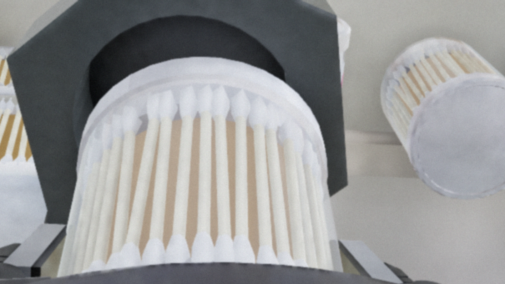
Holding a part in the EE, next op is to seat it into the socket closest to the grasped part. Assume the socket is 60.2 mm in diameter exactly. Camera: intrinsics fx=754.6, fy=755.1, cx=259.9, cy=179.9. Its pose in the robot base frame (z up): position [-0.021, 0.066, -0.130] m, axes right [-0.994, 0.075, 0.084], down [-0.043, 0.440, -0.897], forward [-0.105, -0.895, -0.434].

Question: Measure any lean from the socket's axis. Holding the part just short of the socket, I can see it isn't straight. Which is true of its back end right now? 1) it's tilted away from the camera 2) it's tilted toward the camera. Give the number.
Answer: 1
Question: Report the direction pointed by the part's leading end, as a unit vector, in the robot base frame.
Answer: [0.00, -0.97, 0.23]
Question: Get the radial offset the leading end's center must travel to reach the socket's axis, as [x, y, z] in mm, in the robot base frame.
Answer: [4.5, 0.0, 0.8]
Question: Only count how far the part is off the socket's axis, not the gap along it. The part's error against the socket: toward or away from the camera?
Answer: Away
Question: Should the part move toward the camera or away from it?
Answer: toward
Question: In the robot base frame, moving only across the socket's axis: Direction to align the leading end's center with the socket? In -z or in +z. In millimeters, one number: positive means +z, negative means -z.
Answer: 1
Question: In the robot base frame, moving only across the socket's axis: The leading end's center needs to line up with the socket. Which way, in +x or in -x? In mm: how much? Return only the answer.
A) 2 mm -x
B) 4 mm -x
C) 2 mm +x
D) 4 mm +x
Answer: D
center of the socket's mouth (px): [186, 126]
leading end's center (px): [203, 160]
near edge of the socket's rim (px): [186, 15]
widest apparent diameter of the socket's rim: 225 px
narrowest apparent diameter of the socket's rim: 207 px
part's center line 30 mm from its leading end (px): [202, 245]
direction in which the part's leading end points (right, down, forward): [-0.05, -0.64, 0.77]
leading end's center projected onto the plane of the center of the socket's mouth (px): [203, 129]
